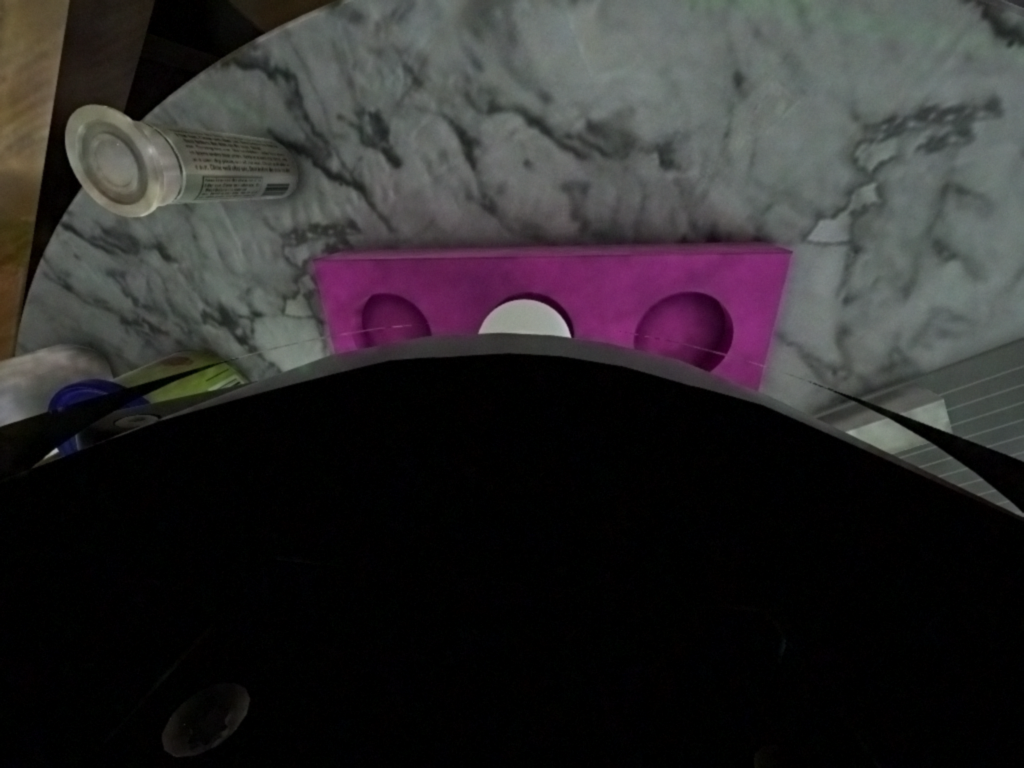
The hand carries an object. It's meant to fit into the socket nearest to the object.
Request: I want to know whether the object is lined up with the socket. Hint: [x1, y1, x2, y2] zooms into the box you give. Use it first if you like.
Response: [430, 240, 590, 400]
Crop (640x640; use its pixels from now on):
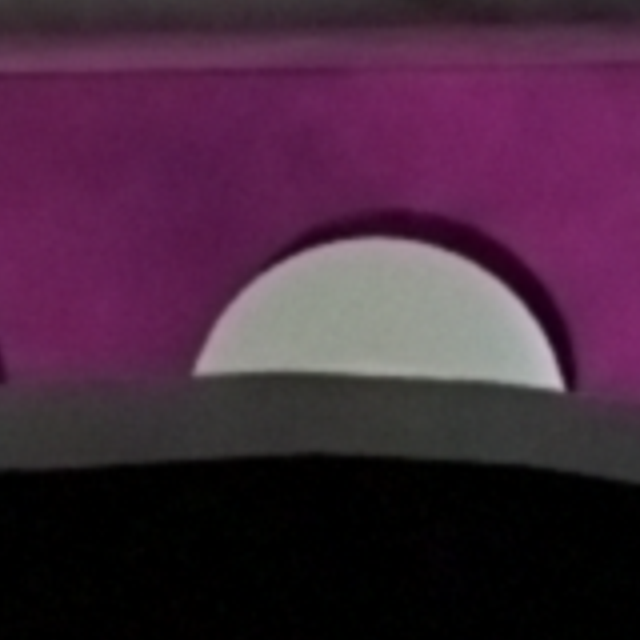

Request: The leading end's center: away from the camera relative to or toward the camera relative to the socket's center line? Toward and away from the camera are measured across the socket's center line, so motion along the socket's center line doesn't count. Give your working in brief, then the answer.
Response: Leading end at [376, 421], socket at [395, 387]
Gap along the axis ≈ 17.2 mm
Pushed straight in, it lands at [393, 373]
Its miss has a component of 12.5 px toward the camera
Scale that way ≈ 7.47 px/mm
Offset = 12.5 / 7.47 = 1.7 mm
Final answer: toward

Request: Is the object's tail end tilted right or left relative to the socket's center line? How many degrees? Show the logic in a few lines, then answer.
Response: Leading end at [376, 421]
10 mm back along its center line: [374, 453]
If it were straight, that would be at [365, 452]
The difference has a component of 8.7 px right
At about 8.95 px/mm, that's 8.7 / 8.95 = 1.0 mm
Its tail end leans asin(1.0 / 10) = 6° that way, so its leading end points left
Final answer: right, 6 degrees

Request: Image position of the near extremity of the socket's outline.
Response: [454, 219]

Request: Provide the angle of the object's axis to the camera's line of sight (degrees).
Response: 21 degrees

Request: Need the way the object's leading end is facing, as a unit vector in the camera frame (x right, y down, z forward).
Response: [0.05, -0.44, 0.90]

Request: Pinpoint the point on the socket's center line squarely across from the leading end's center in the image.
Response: [379, 436]
